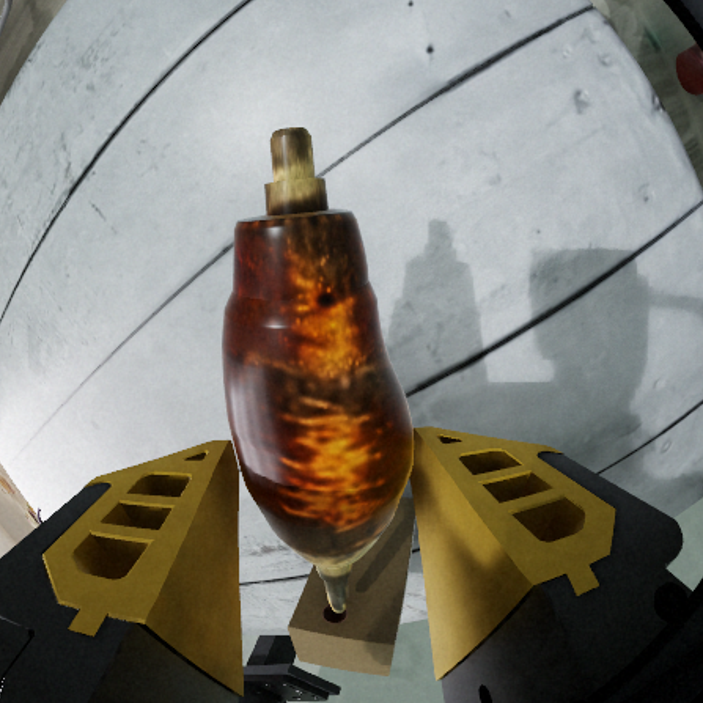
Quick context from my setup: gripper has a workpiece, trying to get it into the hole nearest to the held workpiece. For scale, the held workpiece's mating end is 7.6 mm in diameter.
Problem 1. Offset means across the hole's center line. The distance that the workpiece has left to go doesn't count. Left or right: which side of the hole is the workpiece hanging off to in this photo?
right
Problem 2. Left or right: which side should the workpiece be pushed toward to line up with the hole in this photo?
left
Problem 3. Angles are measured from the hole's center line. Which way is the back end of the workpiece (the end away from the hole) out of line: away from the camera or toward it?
Toward it
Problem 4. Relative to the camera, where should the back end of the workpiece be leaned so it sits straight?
Away from the camera
